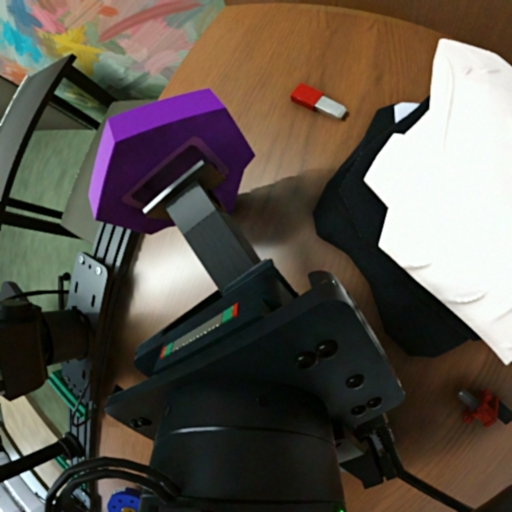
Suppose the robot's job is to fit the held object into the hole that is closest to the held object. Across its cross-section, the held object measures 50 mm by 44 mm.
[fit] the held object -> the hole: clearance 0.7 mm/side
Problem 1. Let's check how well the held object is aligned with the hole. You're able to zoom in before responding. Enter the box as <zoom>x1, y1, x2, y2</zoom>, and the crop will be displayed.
<zoom>60, 110, 260, 310</zoom>
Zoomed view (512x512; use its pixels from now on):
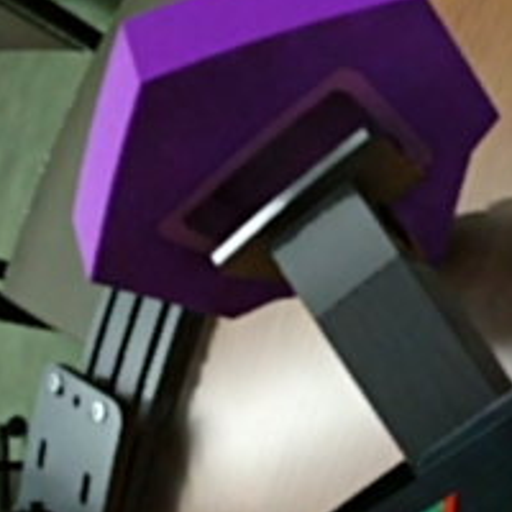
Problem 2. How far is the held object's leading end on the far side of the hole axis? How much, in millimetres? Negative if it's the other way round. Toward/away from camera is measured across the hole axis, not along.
3.7
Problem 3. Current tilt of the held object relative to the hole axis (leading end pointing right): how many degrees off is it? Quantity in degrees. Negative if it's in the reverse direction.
-4.9
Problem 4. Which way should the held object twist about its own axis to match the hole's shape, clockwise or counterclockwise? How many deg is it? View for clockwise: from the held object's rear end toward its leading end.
Counterclockwise, 0.9 deg
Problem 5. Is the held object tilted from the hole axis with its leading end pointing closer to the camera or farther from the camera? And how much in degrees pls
Closer, 10.4 deg
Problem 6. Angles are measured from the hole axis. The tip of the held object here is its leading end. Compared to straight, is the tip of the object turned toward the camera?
Yes
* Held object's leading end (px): [319, 204]
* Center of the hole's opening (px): [304, 187]
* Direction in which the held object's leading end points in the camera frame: [-0.57, -0.82, 0.03]
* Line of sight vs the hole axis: 54.3 deg
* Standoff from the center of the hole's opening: 4.3 mm
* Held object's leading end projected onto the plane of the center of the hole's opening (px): [312, 192]
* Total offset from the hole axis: 4.0 mm
